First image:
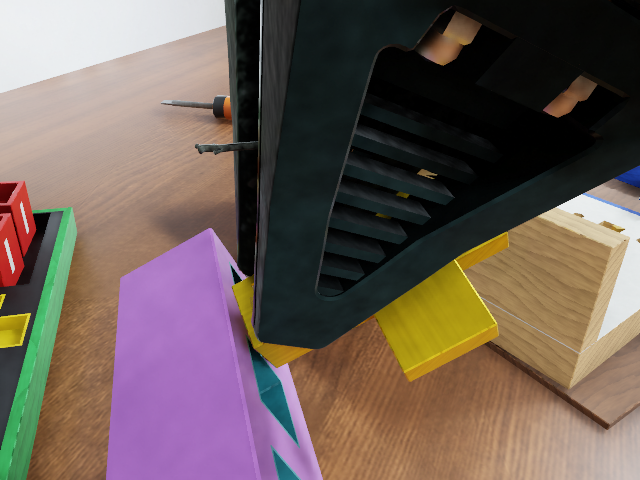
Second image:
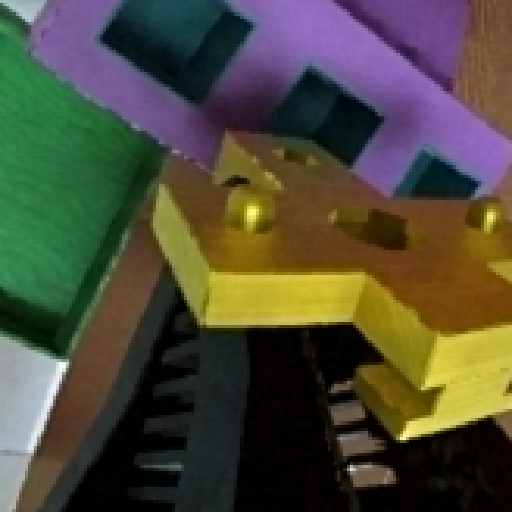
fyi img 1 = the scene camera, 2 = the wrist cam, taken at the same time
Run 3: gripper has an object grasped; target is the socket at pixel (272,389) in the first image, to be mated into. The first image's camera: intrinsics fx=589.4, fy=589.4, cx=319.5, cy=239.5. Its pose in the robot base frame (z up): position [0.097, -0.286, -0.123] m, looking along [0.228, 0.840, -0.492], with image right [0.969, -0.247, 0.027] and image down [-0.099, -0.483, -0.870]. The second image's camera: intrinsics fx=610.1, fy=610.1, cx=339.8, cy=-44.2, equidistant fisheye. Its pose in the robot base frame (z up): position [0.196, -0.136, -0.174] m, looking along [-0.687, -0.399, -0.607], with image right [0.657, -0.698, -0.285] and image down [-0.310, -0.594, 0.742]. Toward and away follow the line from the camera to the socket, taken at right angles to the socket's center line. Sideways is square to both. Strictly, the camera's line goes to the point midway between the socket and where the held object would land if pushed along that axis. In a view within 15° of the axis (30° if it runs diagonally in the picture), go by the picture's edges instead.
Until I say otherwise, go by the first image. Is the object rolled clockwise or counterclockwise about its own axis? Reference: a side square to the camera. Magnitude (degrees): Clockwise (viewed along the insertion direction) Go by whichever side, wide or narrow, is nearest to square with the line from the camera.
31° clockwise
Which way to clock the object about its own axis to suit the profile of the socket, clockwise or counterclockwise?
clockwise
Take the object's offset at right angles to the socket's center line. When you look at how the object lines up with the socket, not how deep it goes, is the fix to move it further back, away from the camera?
Yes
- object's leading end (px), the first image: (253, 327)
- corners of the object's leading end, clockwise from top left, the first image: (230, 285), (254, 309), (276, 369), (252, 348)
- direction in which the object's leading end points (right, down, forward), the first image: [-0.88, 0.47, 0.04]
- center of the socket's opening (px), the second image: (323, 130)
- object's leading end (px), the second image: (261, 170)
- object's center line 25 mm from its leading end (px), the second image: (330, 241)
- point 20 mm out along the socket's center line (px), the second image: (380, 171)
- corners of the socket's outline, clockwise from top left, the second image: (309, 64), (384, 117), (335, 190), (255, 142)
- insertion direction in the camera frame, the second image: [-0.45, -0.07, 0.89]
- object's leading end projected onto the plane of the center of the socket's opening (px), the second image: (255, 164)
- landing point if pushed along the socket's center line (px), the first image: (241, 334)
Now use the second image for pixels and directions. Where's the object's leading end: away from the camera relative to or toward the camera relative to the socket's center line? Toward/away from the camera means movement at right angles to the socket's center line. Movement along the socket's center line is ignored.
toward
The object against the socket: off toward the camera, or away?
toward the camera
